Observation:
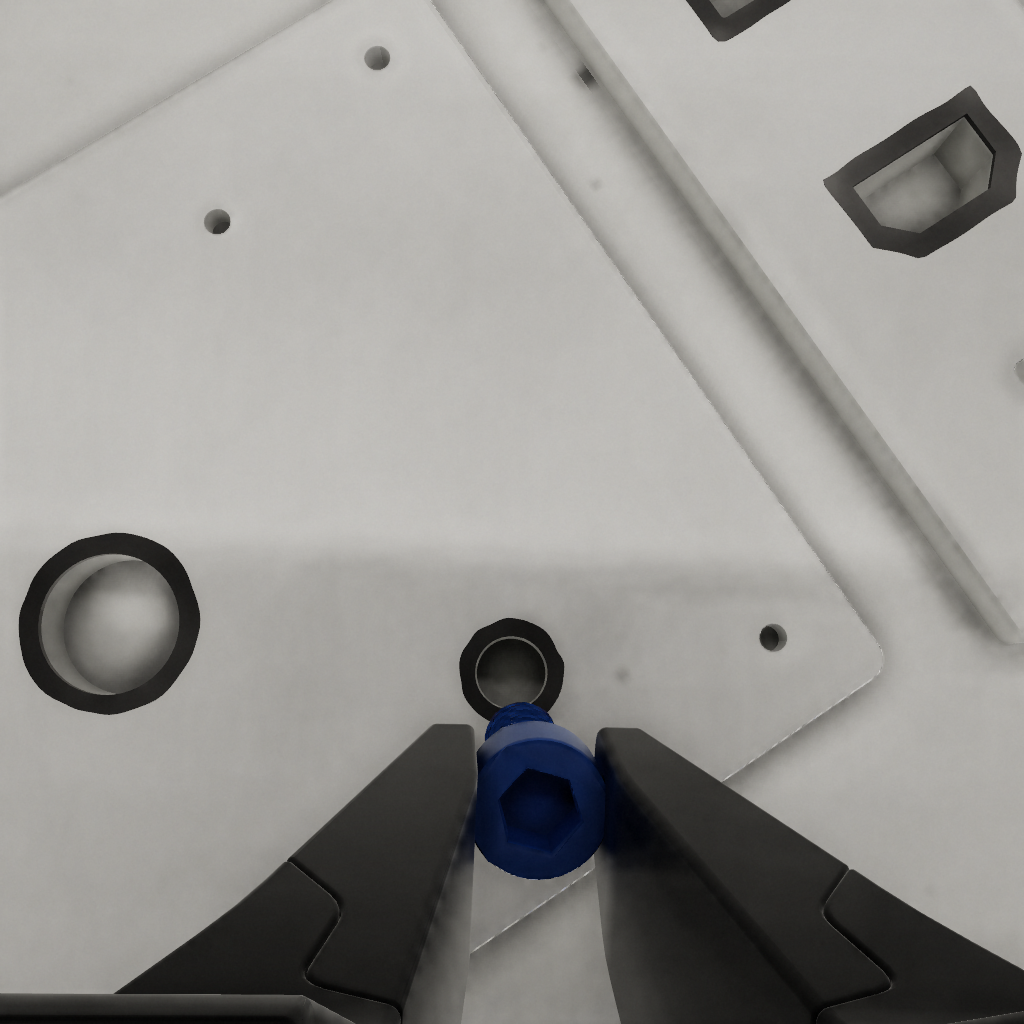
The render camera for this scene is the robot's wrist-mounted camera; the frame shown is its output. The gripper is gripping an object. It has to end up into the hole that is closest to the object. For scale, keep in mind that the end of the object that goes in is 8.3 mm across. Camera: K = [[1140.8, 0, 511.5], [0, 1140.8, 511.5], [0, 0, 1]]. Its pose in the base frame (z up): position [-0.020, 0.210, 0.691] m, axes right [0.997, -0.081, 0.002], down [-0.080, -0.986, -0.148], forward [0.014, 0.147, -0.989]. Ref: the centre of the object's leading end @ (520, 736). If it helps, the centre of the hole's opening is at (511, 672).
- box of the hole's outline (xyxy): [475, 636, 547, 709]
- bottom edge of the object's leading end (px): (520, 773)
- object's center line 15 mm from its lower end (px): (530, 770)
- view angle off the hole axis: 0.5 deg
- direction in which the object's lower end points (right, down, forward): [-0.06, -0.03, 1.00]
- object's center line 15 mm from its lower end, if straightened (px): (522, 743)
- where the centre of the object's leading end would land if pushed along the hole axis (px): (520, 734)
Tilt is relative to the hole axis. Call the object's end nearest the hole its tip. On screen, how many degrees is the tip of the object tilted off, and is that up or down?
10.2°, up
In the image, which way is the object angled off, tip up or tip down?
Tip up
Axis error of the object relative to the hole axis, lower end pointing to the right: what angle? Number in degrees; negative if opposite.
-3.2
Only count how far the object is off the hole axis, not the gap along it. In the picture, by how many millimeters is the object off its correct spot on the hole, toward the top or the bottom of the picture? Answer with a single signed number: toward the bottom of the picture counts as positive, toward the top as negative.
+7.3 mm
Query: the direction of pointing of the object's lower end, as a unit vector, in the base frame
[-0.04, 0.18, -0.98]
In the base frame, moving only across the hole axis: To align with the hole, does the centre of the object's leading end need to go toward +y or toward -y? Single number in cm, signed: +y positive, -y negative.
0.74
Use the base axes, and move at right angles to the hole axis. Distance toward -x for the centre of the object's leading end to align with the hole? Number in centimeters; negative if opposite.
0.05
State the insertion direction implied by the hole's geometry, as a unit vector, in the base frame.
[0.00, 0.00, -1.00]
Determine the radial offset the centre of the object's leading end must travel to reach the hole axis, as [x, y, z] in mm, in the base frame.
[-0.5, 7.4, 0.0]
